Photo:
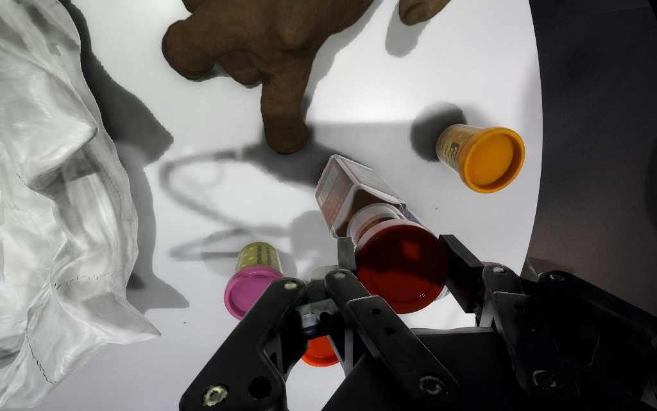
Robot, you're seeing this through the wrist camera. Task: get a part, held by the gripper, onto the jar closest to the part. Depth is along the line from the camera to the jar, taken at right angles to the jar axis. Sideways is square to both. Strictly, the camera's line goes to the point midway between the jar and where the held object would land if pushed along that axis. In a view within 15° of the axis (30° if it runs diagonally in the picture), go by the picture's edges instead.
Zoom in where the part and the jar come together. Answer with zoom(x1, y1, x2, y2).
zoom(310, 180, 470, 340)
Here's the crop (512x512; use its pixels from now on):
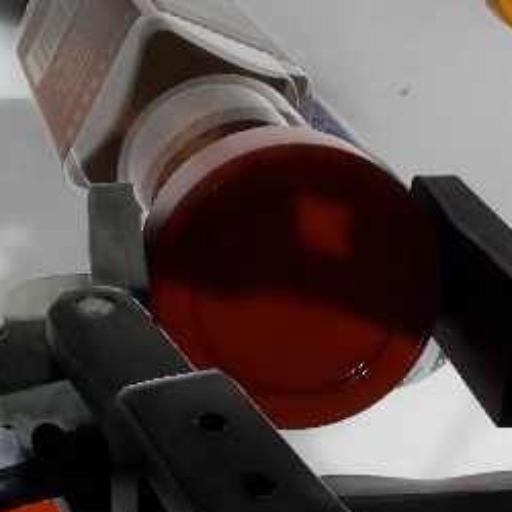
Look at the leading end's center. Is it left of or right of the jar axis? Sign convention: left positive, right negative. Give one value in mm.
0.4
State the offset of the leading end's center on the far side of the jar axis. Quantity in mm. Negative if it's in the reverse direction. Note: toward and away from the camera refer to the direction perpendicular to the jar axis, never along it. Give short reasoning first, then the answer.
Leading end at (275, 262), jar at (236, 200)
Gap along the axis ≈ 28.4 mm
Pushed straight on, it lands at (217, 176)
Its miss has a component of 29.8 px toward the camera
Scale that way ≈ 4.46 px/mm
Offset = 29.8 / 4.46 = 6.7 mm
Final answer: -6.7
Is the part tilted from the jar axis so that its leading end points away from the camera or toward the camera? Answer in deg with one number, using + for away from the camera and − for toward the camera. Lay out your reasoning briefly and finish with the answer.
Leading end at (275, 262)
10 mm back along its center line: (290, 283)
If it were straight, that would be at (300, 299)
The difference has a component of 16.6 px toward the camera
At about 5.14 px/mm, that's 16.6 / 5.14 = 3.2 mm
Its rear end leans asin(3.2 / 10) = 19° that way, so its leading end points away from the camera
Final answer: 19
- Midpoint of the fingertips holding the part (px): (267, 227)
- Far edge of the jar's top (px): (281, 267)
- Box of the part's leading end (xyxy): [138, 125, 413, 394]
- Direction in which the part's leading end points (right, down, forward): [-0.01, -0.14, 0.99]
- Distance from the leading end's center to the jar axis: 6.7 mm
